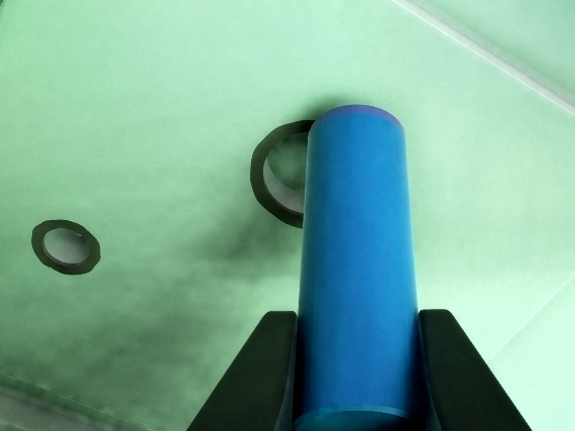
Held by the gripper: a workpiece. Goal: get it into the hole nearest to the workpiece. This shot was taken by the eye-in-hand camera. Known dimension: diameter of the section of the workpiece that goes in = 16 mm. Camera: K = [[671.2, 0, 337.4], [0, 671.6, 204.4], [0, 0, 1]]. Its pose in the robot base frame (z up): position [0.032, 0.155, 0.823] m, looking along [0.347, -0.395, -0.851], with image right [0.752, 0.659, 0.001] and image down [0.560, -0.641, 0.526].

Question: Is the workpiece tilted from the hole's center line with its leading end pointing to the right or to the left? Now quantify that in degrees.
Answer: right, 1°
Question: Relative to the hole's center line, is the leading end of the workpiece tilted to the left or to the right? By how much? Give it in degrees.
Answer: right, 1°
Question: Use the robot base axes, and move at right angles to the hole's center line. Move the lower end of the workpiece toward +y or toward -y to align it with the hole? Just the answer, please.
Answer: -y
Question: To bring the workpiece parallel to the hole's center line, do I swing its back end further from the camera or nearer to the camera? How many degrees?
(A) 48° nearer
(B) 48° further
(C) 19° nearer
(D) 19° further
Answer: C
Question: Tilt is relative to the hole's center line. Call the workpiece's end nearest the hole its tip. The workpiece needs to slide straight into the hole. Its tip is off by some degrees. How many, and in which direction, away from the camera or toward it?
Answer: 19 degrees, toward the camera.
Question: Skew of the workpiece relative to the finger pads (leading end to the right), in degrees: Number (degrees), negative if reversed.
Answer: 0
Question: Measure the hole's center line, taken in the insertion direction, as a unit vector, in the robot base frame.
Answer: [0.00, 0.00, -1.00]
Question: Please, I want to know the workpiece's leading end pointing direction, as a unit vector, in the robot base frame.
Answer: [-0.21, 0.26, -0.94]
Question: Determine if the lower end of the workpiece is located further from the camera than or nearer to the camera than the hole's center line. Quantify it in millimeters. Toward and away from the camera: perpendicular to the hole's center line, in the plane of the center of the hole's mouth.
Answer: nearer, 9.3 mm
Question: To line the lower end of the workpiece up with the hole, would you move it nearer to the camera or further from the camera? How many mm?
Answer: further, 9.3 mm
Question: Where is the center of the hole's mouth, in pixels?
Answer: [311, 175]
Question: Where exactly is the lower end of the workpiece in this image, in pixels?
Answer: [356, 138]
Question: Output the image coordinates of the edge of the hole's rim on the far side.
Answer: [312, 216]
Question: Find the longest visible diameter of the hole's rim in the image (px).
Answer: 97 px
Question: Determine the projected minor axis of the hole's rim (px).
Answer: 84 px
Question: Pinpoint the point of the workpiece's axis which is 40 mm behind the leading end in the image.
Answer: [358, 363]
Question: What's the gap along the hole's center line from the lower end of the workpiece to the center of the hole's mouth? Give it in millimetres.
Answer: 3.8 mm
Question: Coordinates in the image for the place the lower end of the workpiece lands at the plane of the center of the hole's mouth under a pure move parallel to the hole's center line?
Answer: [356, 128]
